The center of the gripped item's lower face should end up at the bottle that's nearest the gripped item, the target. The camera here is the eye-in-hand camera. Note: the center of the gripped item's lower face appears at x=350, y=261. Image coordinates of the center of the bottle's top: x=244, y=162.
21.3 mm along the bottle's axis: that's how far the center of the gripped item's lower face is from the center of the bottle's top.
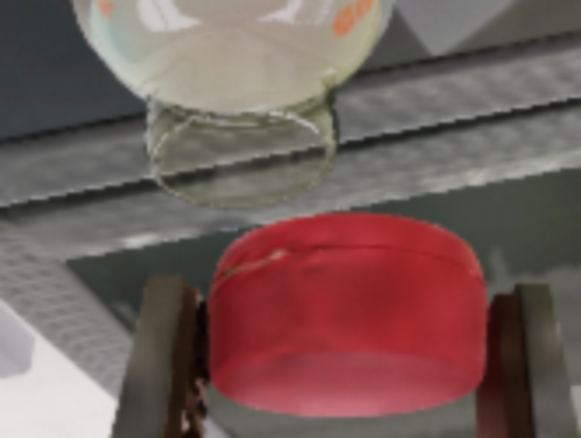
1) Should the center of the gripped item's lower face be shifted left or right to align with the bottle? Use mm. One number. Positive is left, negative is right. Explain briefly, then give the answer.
Leading end at x=350, y=261, bottle at x=244, y=162
Gap along the axis ≈ 21.3 mm
Pushed straight on, it lands at x=336, y=140
Its miss has a component of 93.7 px right
Scale that way ≈ 6.26 px/mm
Offset = 93.7 / 6.26 = 15.0 mm
Answer: 15.0
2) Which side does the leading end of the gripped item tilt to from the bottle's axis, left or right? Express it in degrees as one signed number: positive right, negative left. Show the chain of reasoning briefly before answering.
Leading end at x=350, y=261
10 mm back along its center line: x=349, y=329
If it were straight, that would be at x=357, y=326
The difference has a component of 8.2 px left
At about 7.17 px/mm, that's 8.2 / 7.17 = 1.1 mm
Its rear end leans asin(1.1 / 10) = 6° that way, so its leading end points right
Answer: 6
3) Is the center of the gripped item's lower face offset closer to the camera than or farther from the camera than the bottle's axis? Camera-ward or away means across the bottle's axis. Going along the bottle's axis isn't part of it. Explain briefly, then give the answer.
Leading end at x=350, y=261, bottle at x=244, y=162
Gap along the axis ≈ 21.3 mm
Pushed straight on, it lands at x=336, y=140
Its miss has a component of 13.5 px closer to the camera
Scale that way ≈ 3.42 px/mm
Offset = 13.5 / 3.42 = 3.9 mm
Answer: closer
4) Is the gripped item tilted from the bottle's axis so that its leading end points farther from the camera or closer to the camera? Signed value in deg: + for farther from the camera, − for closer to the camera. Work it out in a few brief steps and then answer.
Leading end at x=350, y=261
10 mm back along its center line: x=349, y=329
If it were straight, that would be at x=357, y=326
The difference has a component of 2.6 px farther from the camera
At about 2.88 px/mm, that's 2.6 / 2.88 = 0.9 mm
Its rear end leans asin(0.9 / 10) = 5° that way, so its leading end points closer to the camera
Answer: -5
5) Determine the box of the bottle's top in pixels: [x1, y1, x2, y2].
[149, 108, 334, 209]
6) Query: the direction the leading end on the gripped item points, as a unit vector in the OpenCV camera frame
[-0.03, -0.82, 0.57]
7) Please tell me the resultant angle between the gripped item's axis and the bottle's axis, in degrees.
8
